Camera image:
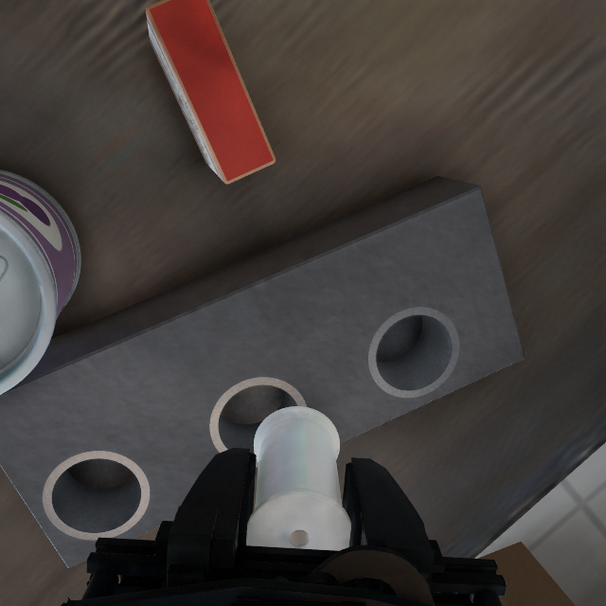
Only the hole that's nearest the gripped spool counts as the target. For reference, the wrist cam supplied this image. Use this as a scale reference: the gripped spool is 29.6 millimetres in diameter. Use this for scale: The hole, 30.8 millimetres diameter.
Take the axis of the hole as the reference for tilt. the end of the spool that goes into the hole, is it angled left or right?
right
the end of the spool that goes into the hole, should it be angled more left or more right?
left
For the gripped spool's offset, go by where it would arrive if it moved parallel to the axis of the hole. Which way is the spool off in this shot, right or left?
It's off to the right.
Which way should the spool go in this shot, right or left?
It should go left.
